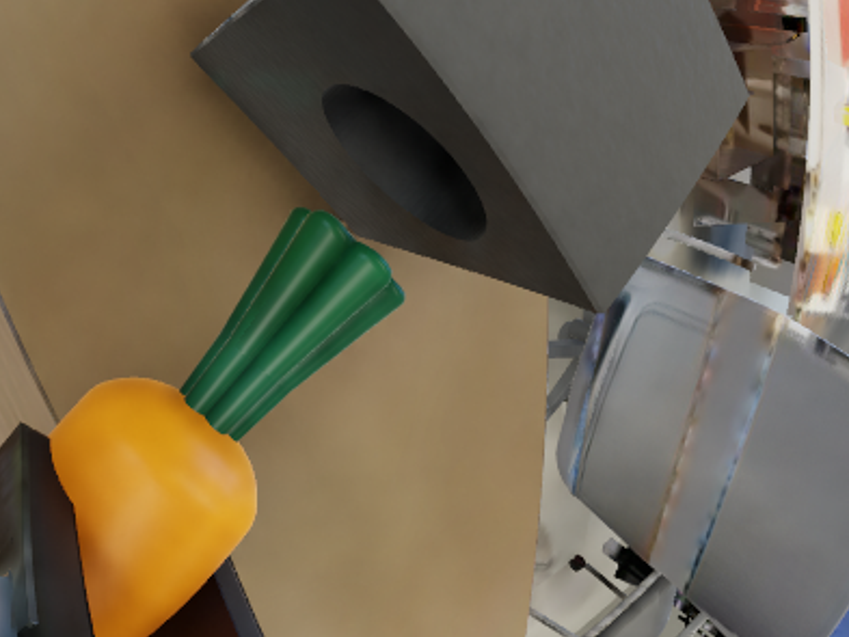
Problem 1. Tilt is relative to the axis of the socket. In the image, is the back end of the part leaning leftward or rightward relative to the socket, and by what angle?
Rightward, 2°

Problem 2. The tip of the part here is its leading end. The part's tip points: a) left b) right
a

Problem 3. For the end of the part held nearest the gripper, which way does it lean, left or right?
right

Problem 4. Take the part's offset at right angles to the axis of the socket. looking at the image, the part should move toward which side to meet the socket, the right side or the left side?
the left side

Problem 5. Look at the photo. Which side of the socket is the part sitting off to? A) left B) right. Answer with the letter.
B

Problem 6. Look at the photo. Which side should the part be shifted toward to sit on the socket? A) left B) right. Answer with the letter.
A

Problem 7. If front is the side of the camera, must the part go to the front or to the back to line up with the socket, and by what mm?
To the front, 3.5 mm.

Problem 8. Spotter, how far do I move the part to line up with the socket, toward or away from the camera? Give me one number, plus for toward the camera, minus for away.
+3.5 mm
